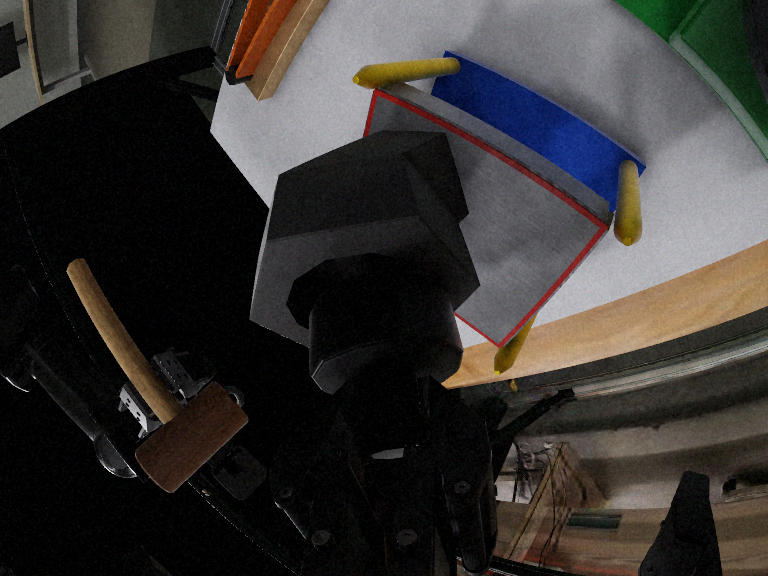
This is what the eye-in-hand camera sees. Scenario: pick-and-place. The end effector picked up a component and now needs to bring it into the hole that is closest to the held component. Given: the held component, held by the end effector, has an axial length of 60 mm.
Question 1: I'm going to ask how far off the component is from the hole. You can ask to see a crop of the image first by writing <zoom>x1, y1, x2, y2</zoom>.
<zoom>170, 130, 530, 490</zoom>
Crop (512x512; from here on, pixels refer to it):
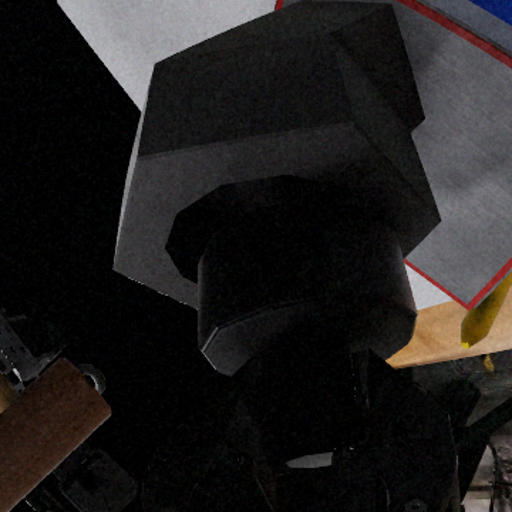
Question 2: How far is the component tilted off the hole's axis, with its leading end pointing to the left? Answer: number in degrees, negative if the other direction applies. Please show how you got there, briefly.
Leading end at [298, 258]
50 mm back along its center line: [321, 422]
If it were straight, that would be at [319, 422]
The difference has a component of 2.2 px to the right
At about 3.96 px/mm, that's 2.2 / 3.96 = 0.6 mm
Its rear end leans asin(0.6 / 50) = 1° that way, so its leading end points to the left
Answer: 1
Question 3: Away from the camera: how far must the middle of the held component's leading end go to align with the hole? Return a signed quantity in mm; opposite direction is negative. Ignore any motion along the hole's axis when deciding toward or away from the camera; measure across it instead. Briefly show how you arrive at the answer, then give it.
Leading end at [298, 258], hole at [273, 248]
Gap along the axis ≈ 2.2 mm
Pushed straight in, it lands at [297, 252]
Its miss has a component of 7.0 px further from the camera
Scale that way ≈ 1.87 px/mm
Offset = 7.0 / 1.87 = 3.7 mm
Answer: -3.7
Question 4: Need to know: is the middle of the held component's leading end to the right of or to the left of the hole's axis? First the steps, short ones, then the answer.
Leading end at [298, 258], hole at [273, 248]
Gap along the axis ≈ 2.2 mm
Pushed straight in, it lands at [297, 252]
Its miss has a component of 24.3 px to the right
Scale that way ≈ 3.35 px/mm
Offset = 24.3 / 3.35 = 7.3 mm
Answer: right
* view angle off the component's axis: 57°
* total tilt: 1°
